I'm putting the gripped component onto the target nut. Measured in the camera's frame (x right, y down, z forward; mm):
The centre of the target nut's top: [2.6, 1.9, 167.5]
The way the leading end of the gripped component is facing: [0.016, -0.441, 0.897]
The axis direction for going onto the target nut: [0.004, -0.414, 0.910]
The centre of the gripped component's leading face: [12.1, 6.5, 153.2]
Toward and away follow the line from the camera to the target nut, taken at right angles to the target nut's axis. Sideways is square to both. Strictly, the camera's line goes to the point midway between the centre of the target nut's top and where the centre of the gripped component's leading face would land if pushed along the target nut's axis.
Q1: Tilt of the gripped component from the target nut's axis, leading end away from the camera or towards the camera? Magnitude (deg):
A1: 2 deg towards
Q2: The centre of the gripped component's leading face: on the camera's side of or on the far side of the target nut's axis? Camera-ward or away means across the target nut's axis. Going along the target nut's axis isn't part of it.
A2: Camera's side
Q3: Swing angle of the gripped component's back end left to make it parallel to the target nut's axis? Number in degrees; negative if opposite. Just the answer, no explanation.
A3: -1
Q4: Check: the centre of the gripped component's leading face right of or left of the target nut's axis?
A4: Right
